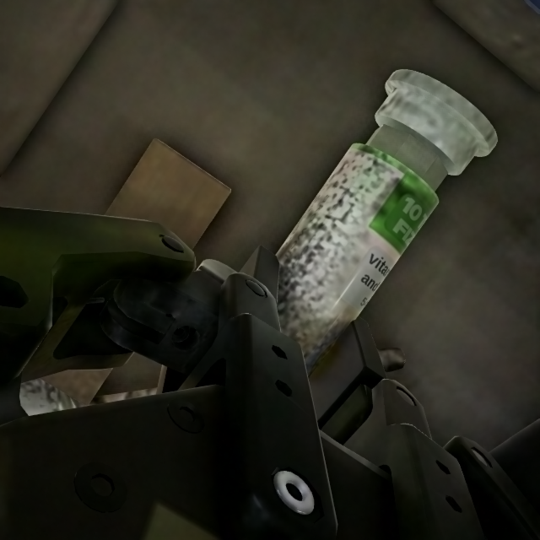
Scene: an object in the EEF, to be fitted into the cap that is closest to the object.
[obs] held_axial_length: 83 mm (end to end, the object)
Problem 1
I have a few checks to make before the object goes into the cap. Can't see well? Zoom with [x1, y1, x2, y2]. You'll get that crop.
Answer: [230, 60, 540, 370]
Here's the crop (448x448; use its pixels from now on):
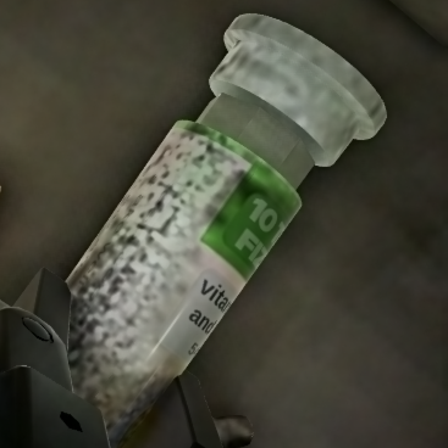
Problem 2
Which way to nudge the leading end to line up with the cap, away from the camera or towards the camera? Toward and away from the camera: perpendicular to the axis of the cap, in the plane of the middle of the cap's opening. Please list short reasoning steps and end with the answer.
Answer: Leading end at (261, 131), cap at (269, 123)
Gap along the axis ≈ 1.5 mm
Pushed straight in, it lands at (266, 124)
Its miss has a component of 2.6 px away from the camera
Scale that way ≈ 1.11 px/mm
Offset = 2.6 / 1.11 = 2.3 mm
Answer: Towards
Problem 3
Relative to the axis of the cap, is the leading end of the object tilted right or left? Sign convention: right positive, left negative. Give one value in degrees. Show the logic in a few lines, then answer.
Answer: Leading end at (261, 131)
50 mm back along its center line: (111, 340)
If it were straight, that would be at (108, 336)
The difference has a component of 4.5 px right
At about 5.04 px/mm, that's 4.5 / 5.04 = 0.9 mm
Its back end leans asin(0.9 / 50) = 1° that way, so its leading end points left
Answer: -1
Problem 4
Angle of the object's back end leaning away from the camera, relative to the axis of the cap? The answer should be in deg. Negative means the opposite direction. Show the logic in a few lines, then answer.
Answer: If it were straight, the object would be seen about 79° from end-on
It's seen about 74° from end-on
Its back end leans 79 - 74 = 5° towards the camera, so its leading end points away from the camera
Answer: -5
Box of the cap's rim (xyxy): [211, 79, 329, 164]
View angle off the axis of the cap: 78 deg
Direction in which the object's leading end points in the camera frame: [0.58, -0.81, -0.04]
